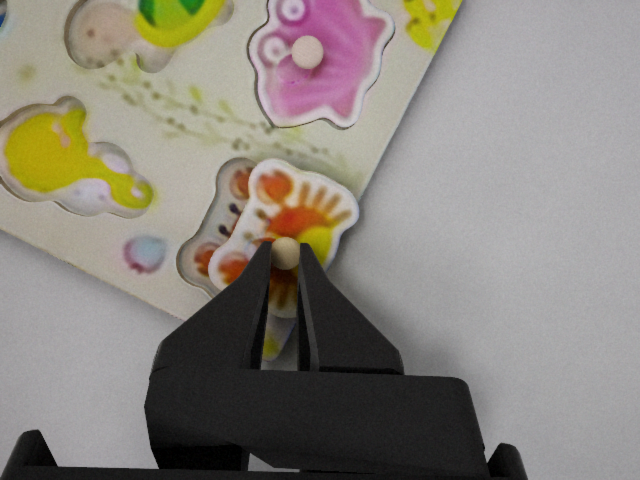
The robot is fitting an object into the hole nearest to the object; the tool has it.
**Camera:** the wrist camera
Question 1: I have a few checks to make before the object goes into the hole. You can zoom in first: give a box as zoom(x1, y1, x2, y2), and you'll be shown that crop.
zoom(60, 30, 400, 370)
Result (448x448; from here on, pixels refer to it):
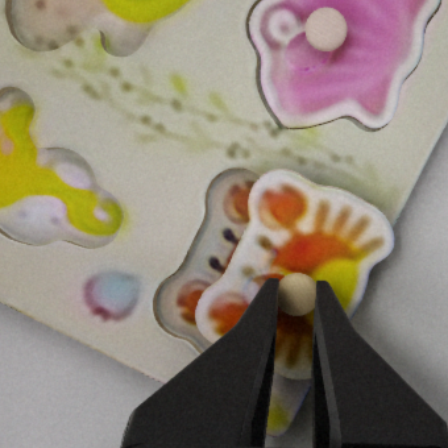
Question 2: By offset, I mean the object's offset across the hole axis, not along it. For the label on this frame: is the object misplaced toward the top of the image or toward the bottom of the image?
Bottom
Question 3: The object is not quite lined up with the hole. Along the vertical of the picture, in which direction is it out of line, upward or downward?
Downward
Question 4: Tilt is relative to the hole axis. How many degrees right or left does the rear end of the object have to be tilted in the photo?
7° left.
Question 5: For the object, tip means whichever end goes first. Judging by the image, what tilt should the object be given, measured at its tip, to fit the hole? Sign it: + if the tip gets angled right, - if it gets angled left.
7°
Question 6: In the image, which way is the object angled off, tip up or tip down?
Tip up
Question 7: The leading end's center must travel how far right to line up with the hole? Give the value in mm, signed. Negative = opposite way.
-16.1
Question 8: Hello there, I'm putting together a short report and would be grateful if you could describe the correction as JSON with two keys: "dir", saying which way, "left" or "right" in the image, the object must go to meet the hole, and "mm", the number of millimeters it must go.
{"dir": "left", "mm": 16.1}
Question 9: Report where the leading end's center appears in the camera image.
(292, 275)
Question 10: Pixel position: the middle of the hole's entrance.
(244, 271)
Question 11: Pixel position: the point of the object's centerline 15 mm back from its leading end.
(292, 291)
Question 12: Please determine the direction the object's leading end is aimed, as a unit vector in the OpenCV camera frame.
[-0.07, -0.29, 0.95]
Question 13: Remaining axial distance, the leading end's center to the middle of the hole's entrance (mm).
Can't tell exactly from nearly end-on: roughly 5 to 28 mm. A look from the side would settle it.
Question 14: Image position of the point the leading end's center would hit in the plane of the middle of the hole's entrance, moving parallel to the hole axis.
(296, 274)
